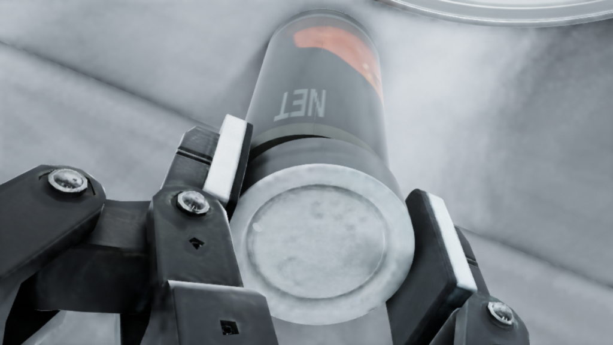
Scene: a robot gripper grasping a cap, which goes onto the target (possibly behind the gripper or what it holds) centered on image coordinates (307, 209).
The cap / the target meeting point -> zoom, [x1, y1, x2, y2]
[190, 0, 500, 310]
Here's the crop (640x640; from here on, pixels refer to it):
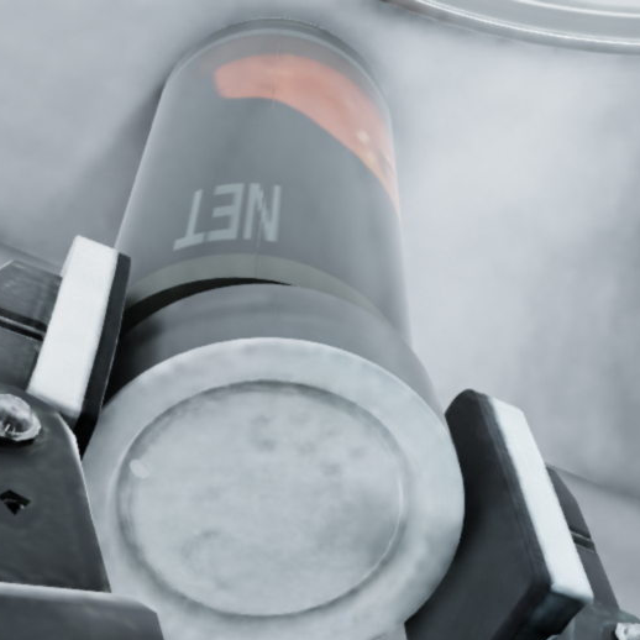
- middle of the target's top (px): (243,431)
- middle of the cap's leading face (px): (260,450)
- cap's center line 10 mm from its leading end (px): (263,503)
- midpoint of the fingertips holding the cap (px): (267,378)
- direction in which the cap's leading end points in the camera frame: [-0.01, -0.48, 0.88]
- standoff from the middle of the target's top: 5.8 mm
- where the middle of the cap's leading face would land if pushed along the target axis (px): (263,419)

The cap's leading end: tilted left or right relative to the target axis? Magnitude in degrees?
5° left

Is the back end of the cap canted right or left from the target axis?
right

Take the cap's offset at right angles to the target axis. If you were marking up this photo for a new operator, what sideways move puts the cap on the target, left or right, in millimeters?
Left, 2.2 mm

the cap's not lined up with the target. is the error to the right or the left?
to the right

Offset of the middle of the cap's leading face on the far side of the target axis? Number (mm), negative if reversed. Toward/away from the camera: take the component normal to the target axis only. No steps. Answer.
-1.9

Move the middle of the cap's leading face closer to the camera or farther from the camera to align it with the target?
farther

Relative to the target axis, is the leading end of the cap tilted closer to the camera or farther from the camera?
farther
